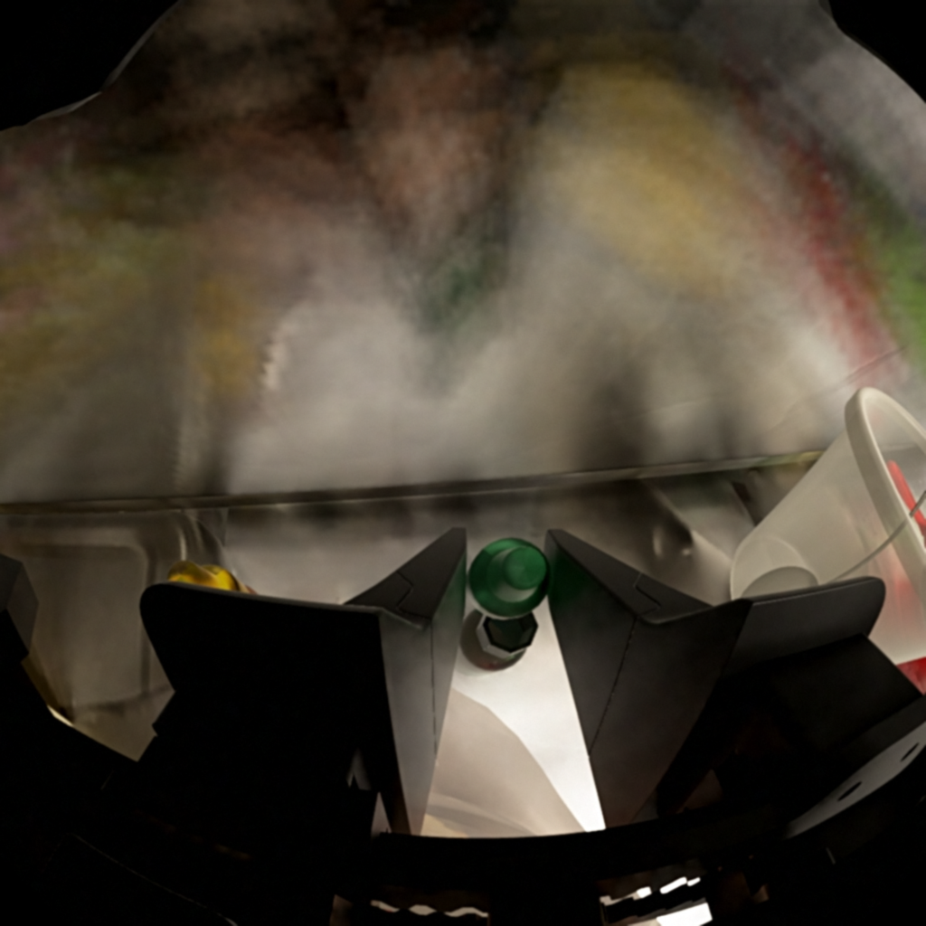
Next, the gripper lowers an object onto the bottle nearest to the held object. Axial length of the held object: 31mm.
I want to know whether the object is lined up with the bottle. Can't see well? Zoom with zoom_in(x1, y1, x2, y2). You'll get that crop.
zoom_in(400, 510, 610, 720)
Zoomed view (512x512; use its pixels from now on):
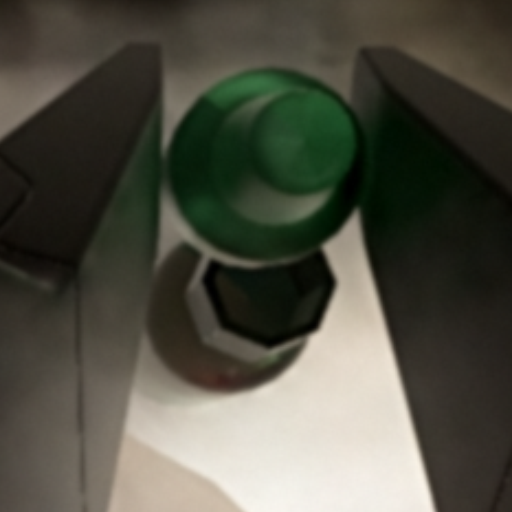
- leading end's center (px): [253, 175]
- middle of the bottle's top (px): [269, 281]
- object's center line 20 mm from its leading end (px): [272, 152]
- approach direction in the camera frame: [-0.13, 0.55, 0.83]
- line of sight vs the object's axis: 8°
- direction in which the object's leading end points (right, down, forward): [0.01, 0.38, 0.92]
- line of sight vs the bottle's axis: 18°
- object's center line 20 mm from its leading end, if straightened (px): [300, 111]
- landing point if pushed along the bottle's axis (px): [238, 194]

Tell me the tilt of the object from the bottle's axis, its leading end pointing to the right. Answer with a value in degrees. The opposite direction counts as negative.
8

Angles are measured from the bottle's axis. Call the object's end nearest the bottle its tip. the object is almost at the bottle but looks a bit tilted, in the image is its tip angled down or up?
its tip is angled up.

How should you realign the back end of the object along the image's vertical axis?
Tilt it up

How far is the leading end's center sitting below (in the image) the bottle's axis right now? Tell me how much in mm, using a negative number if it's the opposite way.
-10
